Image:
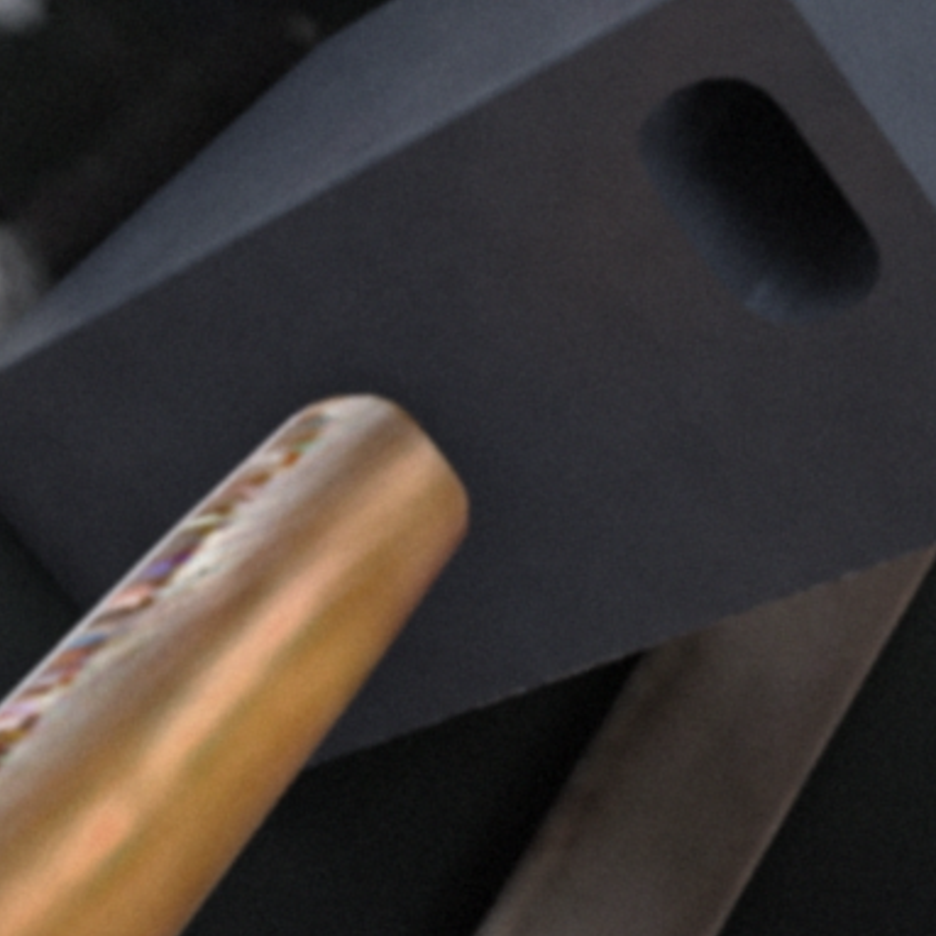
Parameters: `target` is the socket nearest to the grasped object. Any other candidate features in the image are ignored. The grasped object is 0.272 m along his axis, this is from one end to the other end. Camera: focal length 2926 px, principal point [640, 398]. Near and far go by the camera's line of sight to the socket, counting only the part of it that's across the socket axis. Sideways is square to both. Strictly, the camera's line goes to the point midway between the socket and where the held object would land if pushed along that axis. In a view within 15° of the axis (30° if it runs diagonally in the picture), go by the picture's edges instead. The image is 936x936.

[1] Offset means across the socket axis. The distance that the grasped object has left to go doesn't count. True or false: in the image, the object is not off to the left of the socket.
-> False
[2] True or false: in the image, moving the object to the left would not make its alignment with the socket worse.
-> False
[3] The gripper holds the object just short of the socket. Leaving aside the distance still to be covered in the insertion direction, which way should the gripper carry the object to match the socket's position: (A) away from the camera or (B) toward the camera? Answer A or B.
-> B
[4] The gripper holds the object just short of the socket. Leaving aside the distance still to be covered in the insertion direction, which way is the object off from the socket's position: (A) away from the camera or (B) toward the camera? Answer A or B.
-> A
